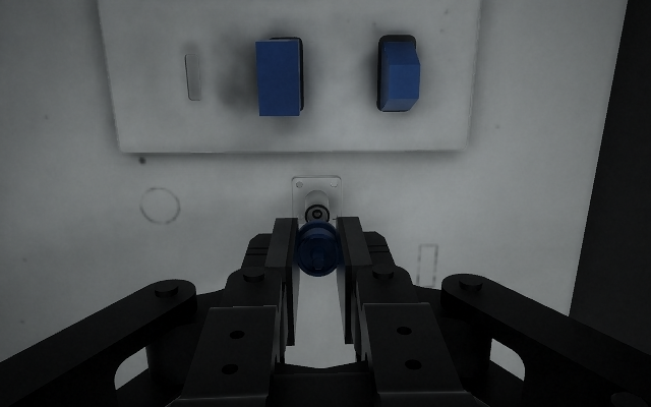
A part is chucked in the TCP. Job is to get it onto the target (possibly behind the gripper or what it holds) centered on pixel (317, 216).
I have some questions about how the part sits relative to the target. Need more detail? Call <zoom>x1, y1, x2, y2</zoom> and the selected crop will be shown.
<zoom>260, 180, 370, 290</zoom>
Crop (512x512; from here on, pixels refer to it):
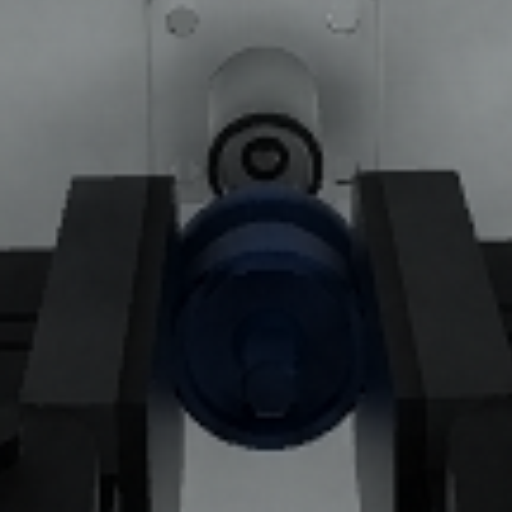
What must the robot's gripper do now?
Swing the part's back end 8° away from the viewer, pivoting on its leading end. Move the part 5.3 mm toward the viewer. Then slide it straight on.
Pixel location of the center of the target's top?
(265, 170)
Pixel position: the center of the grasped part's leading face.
(267, 284)
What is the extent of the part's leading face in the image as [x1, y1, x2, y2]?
[162, 183, 370, 383]
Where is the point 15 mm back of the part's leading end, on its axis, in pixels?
(268, 352)
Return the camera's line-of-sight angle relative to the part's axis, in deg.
16
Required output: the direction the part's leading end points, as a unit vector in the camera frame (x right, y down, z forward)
[-0.02, -0.21, 0.98]
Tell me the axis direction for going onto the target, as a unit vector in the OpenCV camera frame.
[-0.02, -0.34, 0.94]
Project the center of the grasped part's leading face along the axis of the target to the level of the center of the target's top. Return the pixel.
(265, 239)
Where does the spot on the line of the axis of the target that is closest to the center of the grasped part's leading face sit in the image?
(266, 212)
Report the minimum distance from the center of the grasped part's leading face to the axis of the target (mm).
5.3
